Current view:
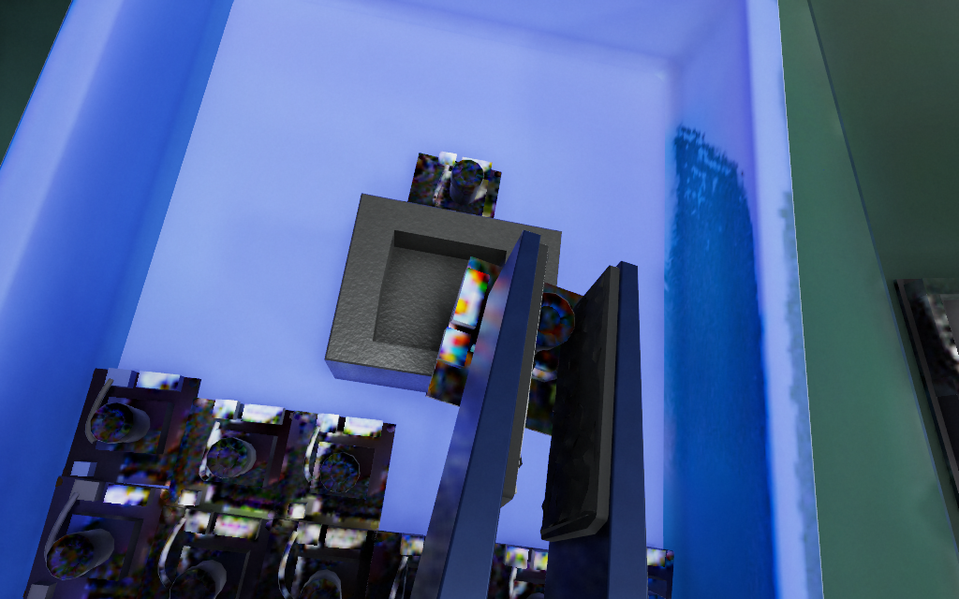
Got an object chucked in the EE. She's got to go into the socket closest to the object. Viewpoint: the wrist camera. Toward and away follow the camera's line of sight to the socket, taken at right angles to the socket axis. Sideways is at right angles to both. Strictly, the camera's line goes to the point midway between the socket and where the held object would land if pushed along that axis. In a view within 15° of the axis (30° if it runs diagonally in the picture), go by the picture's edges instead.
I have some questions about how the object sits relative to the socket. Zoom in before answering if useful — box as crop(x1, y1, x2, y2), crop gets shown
crop(210, 19, 790, 599)
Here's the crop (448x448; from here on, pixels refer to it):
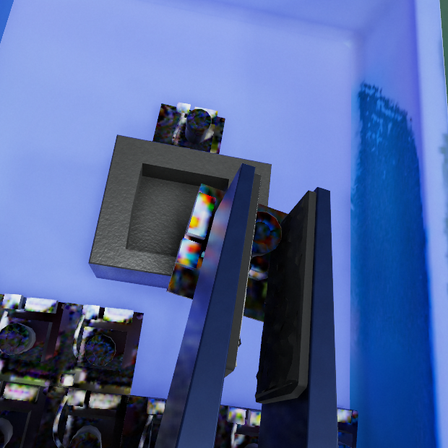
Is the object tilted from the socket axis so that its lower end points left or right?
left
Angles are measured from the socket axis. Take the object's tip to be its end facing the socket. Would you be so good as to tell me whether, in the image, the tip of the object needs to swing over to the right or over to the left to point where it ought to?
It needs to swing 4° over to the right.
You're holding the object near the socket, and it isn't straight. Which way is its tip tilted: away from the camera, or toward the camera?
away
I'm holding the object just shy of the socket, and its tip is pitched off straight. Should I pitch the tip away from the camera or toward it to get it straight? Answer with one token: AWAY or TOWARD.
TOWARD
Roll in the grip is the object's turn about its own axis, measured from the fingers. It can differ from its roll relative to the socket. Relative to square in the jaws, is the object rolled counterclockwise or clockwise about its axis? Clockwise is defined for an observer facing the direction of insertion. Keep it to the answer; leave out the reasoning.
clockwise
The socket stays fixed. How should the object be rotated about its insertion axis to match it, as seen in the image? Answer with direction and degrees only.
counterclockwise 8 degrees
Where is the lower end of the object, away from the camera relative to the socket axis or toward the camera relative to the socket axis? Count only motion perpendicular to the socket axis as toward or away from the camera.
toward
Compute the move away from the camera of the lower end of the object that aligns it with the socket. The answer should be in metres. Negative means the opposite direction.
+0.016
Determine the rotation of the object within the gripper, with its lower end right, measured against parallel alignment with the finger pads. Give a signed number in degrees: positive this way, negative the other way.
0
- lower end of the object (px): (236, 254)
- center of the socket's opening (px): (178, 212)
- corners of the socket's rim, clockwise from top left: (140, 162), (229, 179), (218, 264), (123, 248)
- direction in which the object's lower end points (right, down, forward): [-0.19, 0.23, 0.95]
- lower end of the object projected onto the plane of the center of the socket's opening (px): (215, 274)
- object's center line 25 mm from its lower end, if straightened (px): (255, 236)
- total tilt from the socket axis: 4 degrees
